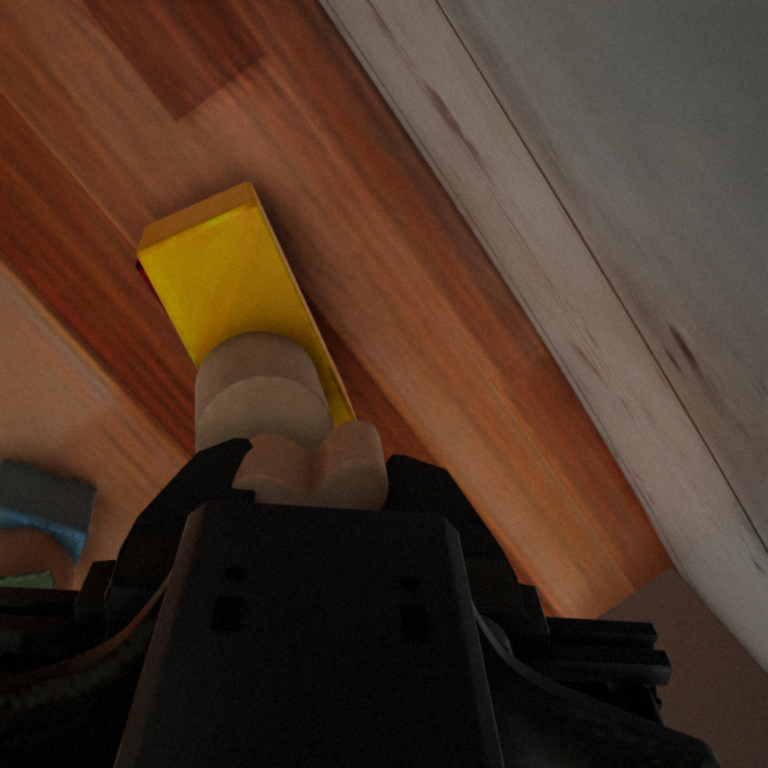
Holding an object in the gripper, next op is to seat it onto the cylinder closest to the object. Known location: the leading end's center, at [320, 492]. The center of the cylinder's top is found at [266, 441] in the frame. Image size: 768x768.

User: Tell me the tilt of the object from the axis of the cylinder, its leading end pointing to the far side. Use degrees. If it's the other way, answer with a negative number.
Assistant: 10
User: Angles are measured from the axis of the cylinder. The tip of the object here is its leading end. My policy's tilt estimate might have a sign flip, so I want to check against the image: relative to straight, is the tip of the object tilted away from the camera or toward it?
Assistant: The tip is tilted away from the camera.
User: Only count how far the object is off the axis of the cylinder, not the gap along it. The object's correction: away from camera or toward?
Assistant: Toward the camera.
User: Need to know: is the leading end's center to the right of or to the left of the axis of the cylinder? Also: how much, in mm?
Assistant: Right, 8.2 mm
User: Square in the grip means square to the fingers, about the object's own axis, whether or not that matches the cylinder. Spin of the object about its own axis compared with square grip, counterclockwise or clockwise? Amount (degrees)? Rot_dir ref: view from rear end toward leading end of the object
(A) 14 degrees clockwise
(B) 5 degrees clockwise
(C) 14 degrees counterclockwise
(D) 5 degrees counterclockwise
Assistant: C
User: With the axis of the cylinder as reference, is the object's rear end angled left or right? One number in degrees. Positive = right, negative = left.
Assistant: -6
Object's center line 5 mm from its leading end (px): [320, 501]
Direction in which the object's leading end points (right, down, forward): [-0.05, -0.21, 0.98]
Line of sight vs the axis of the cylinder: 25 degrees
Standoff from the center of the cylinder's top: 16.6 mm
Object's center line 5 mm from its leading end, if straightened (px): [323, 505]
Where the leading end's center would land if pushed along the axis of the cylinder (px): [310, 454]
